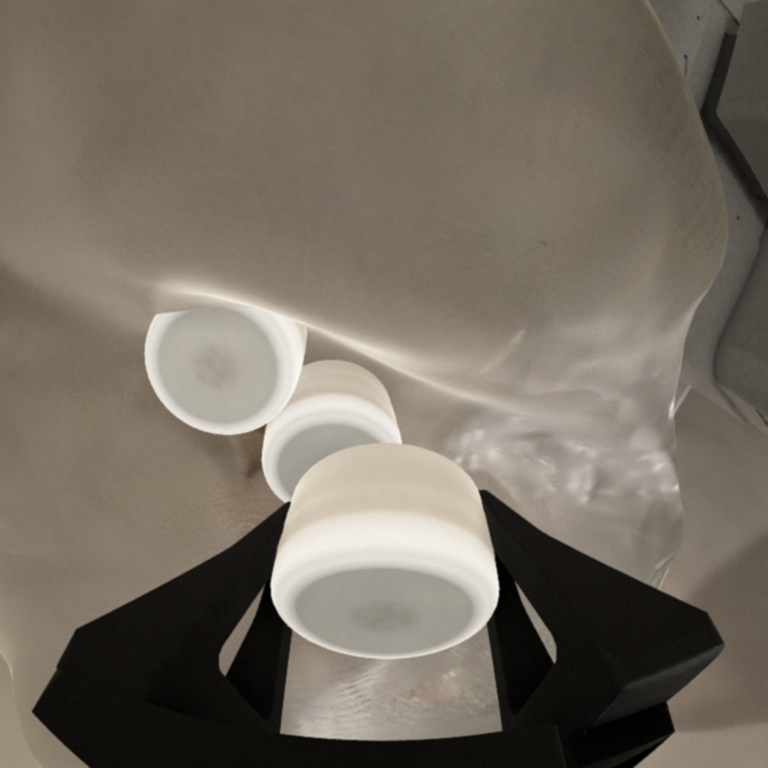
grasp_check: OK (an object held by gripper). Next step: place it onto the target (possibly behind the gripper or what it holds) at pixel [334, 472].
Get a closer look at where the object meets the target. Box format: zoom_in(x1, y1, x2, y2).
zoom_in(200, 270, 560, 630)
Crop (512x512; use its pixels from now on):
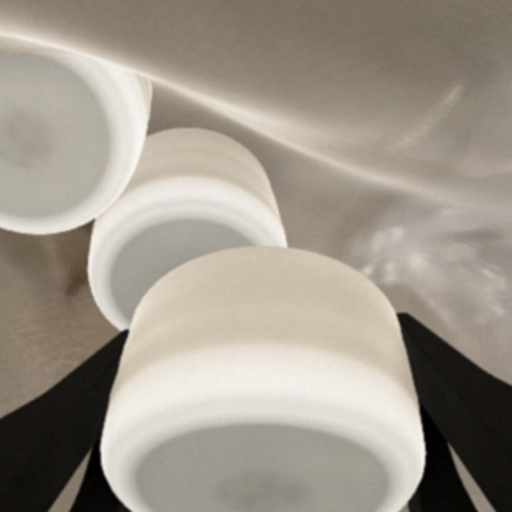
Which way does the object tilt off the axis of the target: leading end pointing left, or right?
Right
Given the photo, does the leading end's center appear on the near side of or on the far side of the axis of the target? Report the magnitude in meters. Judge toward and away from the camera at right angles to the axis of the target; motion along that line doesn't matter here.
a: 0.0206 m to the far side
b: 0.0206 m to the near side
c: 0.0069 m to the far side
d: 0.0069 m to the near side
d
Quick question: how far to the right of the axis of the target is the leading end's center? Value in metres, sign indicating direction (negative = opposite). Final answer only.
0.0142
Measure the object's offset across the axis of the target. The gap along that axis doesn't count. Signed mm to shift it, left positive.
14.2 mm
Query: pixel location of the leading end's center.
(265,356)
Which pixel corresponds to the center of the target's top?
(191,287)
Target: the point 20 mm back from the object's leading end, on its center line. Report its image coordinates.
(263,438)
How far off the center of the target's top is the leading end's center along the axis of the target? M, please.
0.0337 m
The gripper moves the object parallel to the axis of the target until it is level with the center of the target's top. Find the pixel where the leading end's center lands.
(245,258)
